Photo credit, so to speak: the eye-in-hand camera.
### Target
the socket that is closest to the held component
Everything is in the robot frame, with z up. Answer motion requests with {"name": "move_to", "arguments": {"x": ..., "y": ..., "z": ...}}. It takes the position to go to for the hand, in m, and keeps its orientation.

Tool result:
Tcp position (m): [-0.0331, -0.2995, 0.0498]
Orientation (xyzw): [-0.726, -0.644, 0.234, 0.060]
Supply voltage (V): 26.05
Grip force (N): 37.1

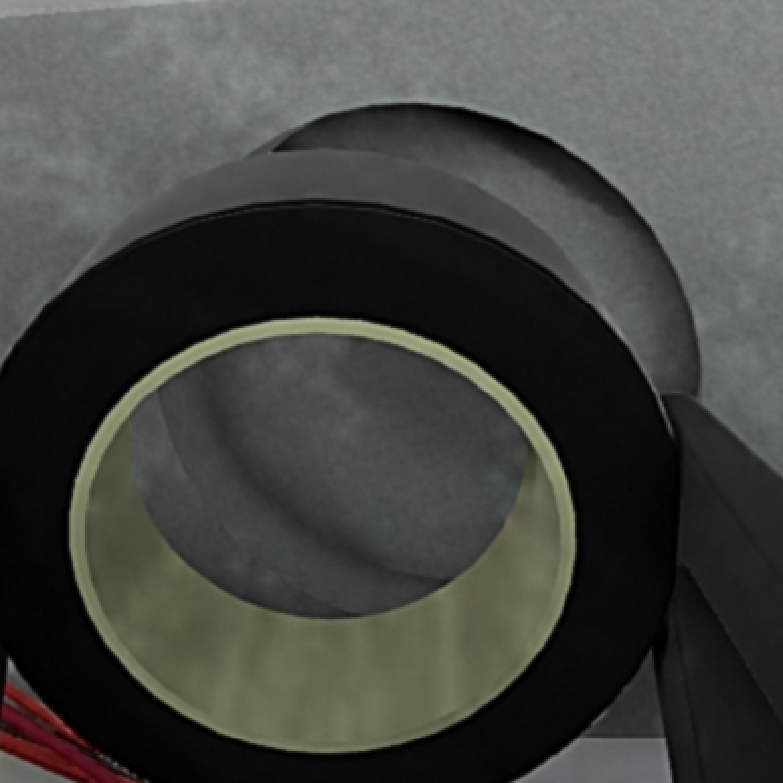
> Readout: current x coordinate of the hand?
-0.0331 m
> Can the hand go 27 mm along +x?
{"name": "move_to", "arguments": {"x": -0.0061, "y": -0.2995, "z": 0.0498}}
